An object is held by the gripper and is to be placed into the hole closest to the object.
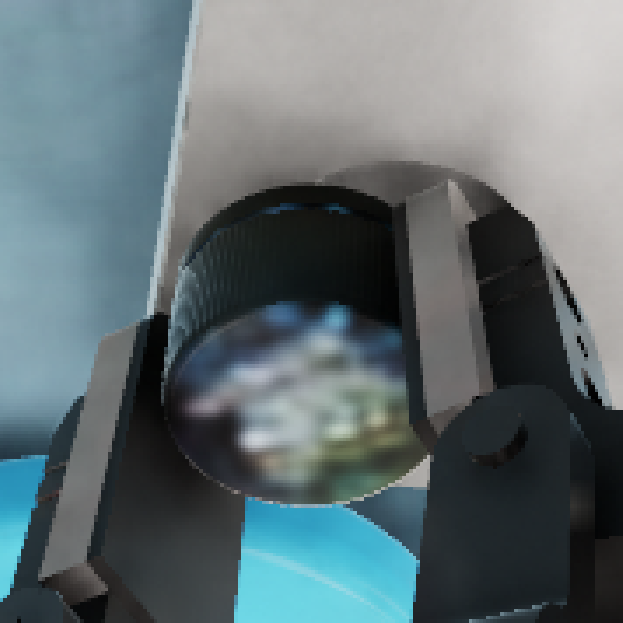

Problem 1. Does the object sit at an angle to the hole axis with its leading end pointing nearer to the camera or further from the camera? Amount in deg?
0°
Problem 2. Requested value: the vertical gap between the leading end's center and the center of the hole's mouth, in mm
0.5
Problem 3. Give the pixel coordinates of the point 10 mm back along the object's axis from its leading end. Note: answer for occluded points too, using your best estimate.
(313, 350)
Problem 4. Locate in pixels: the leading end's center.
(310, 288)
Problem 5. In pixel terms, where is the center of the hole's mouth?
(395, 277)
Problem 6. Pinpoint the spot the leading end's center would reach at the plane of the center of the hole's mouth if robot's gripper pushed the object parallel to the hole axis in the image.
(310, 285)
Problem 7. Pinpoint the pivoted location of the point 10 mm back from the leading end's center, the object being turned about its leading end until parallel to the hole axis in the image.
(314, 350)
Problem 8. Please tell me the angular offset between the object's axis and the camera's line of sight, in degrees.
41
